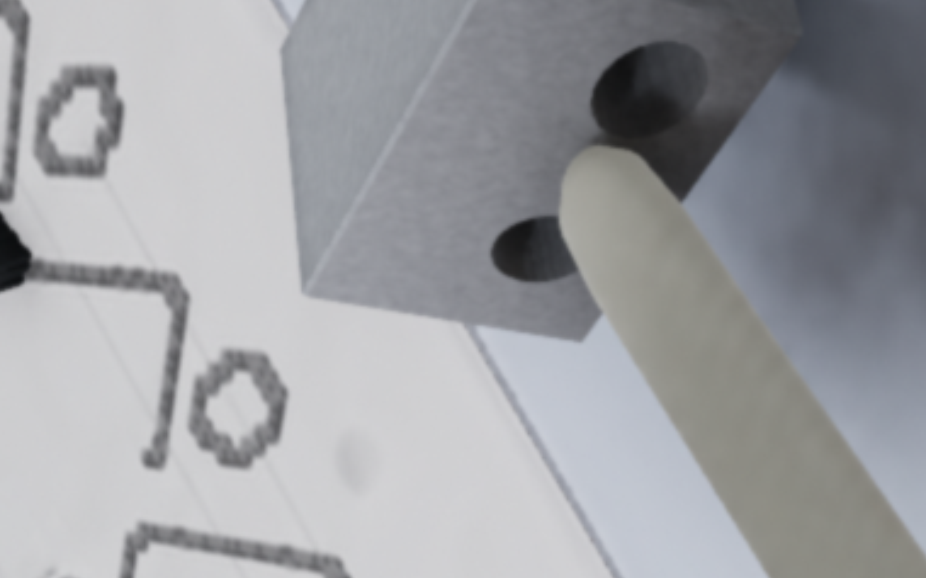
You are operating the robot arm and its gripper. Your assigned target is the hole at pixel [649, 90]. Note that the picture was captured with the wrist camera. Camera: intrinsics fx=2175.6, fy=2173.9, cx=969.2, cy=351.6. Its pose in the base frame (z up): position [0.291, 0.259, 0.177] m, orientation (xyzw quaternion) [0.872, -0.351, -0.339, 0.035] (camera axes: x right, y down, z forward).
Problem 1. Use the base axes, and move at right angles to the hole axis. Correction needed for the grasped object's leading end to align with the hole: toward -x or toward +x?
+x

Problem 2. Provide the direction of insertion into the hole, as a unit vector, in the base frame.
[0.00, 0.85, -0.53]

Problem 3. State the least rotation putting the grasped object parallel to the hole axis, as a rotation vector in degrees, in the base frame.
[-6, -9, -15]

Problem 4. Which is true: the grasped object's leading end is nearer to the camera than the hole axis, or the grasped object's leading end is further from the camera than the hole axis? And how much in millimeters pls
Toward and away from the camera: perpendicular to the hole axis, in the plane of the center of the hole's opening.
Further, 7.8 mm

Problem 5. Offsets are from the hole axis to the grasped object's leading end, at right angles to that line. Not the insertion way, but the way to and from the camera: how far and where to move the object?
7.8 mm closer to the camera

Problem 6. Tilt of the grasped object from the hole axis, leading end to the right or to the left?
Left

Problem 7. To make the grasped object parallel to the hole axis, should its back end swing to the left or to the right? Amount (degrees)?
Left, 14.7 deg

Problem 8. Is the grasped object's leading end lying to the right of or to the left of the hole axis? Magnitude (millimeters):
Left, 7.0 mm

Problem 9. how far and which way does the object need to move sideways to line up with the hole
7.0 mm right

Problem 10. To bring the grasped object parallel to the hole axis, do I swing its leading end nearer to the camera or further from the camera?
Nearer

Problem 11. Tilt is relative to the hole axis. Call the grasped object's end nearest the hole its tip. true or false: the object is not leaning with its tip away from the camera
false
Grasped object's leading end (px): (588, 177)
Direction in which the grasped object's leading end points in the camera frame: [-0.47, -0.59, 0.65]
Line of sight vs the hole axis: 47.5 deg
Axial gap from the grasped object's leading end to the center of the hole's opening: 2.1 mm
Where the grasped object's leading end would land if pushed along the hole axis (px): (585, 160)
